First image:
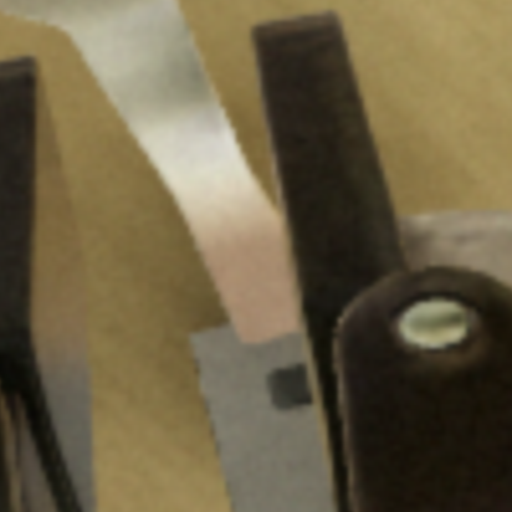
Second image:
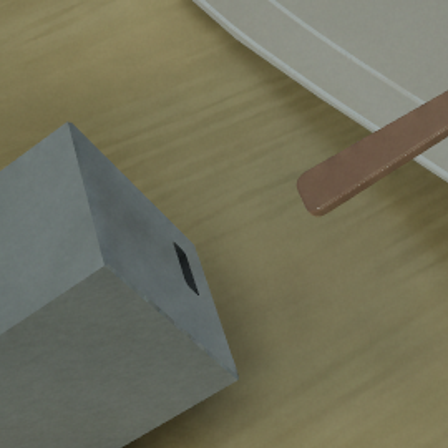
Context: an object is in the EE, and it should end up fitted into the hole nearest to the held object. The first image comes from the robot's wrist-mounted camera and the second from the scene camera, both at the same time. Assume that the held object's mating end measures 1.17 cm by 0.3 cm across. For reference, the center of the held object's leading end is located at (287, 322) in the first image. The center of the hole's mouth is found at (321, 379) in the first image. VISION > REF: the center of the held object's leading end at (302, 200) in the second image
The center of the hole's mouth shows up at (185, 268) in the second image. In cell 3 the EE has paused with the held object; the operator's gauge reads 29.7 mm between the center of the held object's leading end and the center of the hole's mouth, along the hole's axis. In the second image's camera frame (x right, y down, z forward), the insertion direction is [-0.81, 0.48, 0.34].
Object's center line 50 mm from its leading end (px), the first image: (224, 208)
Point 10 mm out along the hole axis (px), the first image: (312, 366)
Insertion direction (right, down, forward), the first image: [0.11, 0.43, 0.90]
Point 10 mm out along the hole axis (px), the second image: (222, 244)
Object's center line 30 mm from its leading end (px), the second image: (428, 124)
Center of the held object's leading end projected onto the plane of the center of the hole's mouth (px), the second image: (190, 271)
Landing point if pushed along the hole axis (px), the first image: (316, 365)
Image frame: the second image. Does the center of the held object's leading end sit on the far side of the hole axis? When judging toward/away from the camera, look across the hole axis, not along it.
Yes
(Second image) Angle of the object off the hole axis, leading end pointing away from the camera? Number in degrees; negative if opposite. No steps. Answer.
-0.3
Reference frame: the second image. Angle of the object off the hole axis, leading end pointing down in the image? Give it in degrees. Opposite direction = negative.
-1.3
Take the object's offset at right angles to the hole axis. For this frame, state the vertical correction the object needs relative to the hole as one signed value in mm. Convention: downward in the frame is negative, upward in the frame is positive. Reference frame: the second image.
+1 mm
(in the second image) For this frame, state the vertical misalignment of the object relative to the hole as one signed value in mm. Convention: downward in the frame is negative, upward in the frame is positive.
-1 mm
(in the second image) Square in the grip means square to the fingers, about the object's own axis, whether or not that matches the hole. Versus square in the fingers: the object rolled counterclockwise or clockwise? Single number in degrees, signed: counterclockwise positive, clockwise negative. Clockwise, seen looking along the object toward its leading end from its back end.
8.4
